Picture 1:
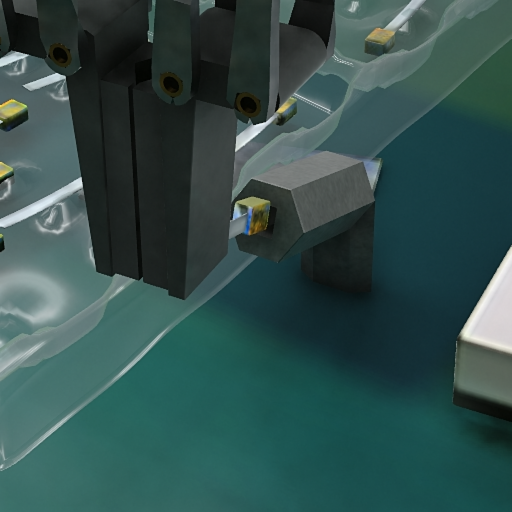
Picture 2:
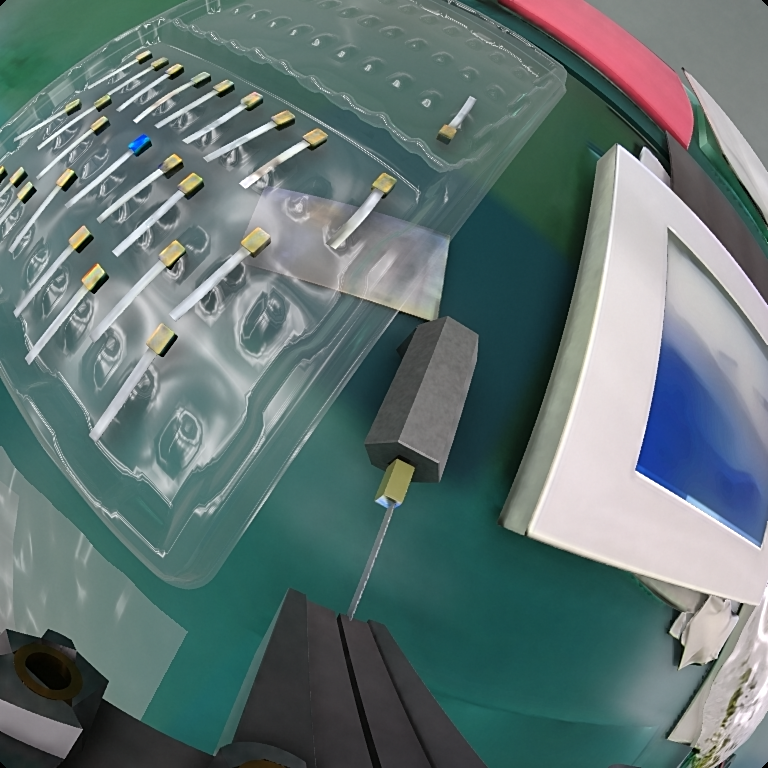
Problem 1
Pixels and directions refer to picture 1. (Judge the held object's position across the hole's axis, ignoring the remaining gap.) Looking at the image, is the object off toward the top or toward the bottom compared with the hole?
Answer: It's off toward the top of the image.
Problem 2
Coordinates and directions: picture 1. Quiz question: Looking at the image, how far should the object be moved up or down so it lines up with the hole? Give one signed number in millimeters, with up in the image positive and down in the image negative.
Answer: -2.5 mm
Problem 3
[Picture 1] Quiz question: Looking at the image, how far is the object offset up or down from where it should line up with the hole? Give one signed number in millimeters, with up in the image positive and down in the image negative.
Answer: +2.5 mm
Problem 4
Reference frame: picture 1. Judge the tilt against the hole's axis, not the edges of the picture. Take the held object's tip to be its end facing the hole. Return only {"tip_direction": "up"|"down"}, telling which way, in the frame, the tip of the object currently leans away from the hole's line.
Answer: {"tip_direction": "down"}
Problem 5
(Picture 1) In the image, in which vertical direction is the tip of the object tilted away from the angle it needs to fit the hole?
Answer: Down
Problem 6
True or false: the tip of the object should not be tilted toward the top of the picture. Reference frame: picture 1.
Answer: False
